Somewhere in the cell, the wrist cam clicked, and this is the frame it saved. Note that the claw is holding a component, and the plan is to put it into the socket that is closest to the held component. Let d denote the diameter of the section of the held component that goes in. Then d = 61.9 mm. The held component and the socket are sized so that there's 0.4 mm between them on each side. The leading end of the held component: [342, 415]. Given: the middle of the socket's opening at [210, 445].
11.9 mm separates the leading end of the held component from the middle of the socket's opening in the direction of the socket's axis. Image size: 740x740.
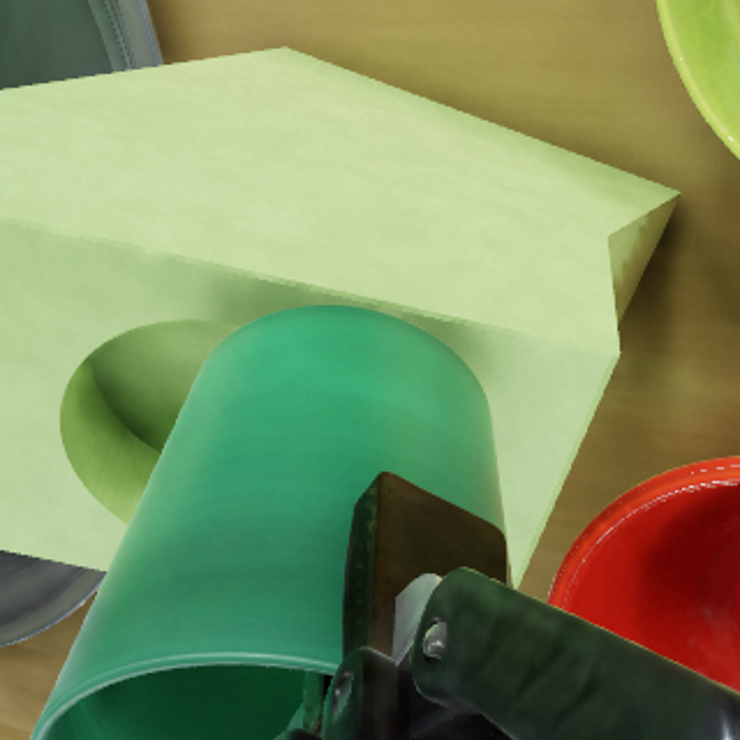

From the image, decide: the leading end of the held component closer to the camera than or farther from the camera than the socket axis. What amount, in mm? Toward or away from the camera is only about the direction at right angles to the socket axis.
Closer, 24.6 mm
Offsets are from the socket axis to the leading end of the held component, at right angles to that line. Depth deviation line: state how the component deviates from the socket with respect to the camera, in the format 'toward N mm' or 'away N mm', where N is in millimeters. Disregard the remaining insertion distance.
toward 24.6 mm
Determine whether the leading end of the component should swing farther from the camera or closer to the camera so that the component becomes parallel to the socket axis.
Farther
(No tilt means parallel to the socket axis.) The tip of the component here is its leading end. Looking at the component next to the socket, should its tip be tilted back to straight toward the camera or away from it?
Its tip should be tilted back away from the camera.
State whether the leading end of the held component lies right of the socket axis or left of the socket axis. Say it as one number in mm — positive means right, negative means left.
24.2
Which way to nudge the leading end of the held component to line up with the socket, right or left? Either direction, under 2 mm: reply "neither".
Left
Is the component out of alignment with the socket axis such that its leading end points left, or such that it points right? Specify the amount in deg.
0°
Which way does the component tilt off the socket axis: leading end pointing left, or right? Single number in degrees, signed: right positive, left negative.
0
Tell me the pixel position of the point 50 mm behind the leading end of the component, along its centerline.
[309, 628]
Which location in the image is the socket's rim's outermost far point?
[194, 549]
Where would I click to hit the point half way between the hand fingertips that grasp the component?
[405, 535]
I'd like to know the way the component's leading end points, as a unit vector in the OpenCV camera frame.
[0.10, -0.74, 0.66]
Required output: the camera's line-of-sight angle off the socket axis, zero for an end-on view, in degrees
42°
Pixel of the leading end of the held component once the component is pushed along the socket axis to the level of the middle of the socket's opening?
[347, 376]
